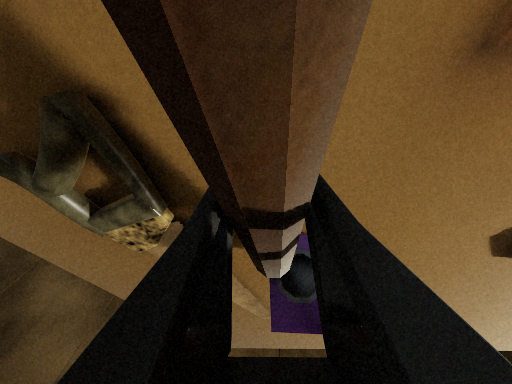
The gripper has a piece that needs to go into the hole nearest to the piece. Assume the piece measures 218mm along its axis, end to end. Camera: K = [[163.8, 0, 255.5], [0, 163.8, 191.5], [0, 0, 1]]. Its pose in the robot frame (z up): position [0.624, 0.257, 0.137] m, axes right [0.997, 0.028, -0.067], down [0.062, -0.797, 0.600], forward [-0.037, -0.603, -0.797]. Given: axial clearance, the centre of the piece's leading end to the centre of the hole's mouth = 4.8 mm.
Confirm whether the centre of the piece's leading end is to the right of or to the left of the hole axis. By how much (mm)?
Left, 23.3 mm
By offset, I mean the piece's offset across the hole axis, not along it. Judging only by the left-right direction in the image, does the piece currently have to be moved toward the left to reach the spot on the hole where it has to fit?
No
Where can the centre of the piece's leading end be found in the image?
[272, 258]
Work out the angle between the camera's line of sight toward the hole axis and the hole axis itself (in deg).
3 degrees
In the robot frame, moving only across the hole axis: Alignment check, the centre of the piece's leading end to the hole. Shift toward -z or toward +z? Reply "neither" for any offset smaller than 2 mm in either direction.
+z
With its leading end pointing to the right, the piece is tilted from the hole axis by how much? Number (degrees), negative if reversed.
-4
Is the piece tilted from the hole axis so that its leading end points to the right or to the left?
Left
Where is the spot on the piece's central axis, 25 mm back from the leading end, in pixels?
[271, 250]
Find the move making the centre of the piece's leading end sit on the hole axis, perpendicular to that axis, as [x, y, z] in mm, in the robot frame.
[23.9, -1.7, 12.7]
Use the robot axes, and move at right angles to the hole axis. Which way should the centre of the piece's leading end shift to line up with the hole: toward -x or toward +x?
+x
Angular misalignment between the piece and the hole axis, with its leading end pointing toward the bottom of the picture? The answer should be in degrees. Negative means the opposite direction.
7
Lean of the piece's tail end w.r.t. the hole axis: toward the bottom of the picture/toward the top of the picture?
Up
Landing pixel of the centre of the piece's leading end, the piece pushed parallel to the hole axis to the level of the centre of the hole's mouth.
[273, 258]
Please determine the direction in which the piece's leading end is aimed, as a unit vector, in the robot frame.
[0.12, -0.94, -0.32]
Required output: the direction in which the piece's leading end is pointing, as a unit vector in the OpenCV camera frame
[0.11, 0.57, 0.82]
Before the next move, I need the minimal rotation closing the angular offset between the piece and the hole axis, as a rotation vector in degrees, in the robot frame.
[8, 0, 3]
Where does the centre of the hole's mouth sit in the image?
[299, 274]
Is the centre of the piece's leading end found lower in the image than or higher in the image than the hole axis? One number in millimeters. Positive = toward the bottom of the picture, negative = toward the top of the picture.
-13.9
